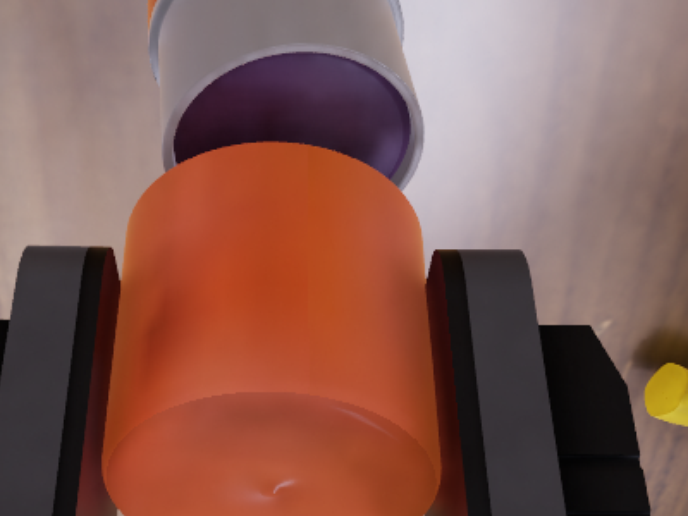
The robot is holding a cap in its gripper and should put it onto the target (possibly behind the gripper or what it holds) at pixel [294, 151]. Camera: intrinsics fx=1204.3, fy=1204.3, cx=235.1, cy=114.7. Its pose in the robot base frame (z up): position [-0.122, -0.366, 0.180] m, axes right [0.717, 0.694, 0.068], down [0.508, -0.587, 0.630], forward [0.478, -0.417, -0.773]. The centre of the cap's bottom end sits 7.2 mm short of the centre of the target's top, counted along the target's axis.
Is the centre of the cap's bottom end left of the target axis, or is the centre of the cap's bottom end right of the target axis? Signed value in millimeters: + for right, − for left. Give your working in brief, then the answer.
Leading end at [273, 247], target at [294, 151]
Gap along the axis ≈ 7.2 mm
Pushed straight on, it lands at [266, 193]
Its miss has a component of 33.3 px left
Scale that way ≈ 10.49 px/mm
Offset = 33.3 / 10.49 = 3.2 mm
So: -3.2
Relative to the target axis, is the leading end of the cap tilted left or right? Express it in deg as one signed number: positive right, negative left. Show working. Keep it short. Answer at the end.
Leading end at [273, 247]
20 mm back along its center line: [271, 436]
If it were straight, that would be at [297, 427]
The difference has a component of 27.2 px left
At about 12.58 px/mm, that's 27.2 / 12.58 = 2.2 mm
Its back end leans asin(2.2 / 20) = 6° that way, so its leading end points right
So: 6
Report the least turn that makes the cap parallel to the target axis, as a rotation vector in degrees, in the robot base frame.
[-6, 2, 0]
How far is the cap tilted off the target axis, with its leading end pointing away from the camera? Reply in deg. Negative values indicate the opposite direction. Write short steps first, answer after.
If it were straight, the cap would be seen about 46° from end-on
It's seen about 49° from end-on
Its back end leans 49 - 46 = 3° away from the camera, so its leading end points towards the camera
So: -3
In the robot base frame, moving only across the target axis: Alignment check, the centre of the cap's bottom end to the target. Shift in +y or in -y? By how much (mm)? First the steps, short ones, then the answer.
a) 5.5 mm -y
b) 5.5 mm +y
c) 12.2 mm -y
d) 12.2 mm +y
Move right ≈ 3.2 mm, along [0.62, 0.78, 0.00]
Move away from the camera ≈ -4.9 mm, along [0.78, -0.62, 0.00]
y: 3.2 × 0.78 + -4.9 × -0.62 = 5.5 mm
So: b
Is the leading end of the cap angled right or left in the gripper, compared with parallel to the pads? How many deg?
0 degrees
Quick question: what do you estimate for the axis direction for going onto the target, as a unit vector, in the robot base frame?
[0.00, 0.00, -1.00]
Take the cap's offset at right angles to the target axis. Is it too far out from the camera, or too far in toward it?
Too far out from the camera, 4.9 mm.
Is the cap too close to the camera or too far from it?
Too far
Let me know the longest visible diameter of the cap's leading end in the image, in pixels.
296 px
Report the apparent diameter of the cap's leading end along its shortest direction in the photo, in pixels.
196 px
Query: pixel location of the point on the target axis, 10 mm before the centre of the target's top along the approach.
[306, 226]
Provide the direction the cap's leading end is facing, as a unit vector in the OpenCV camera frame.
[0.03, -0.68, 0.74]
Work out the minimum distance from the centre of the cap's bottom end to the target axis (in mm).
5.8 mm
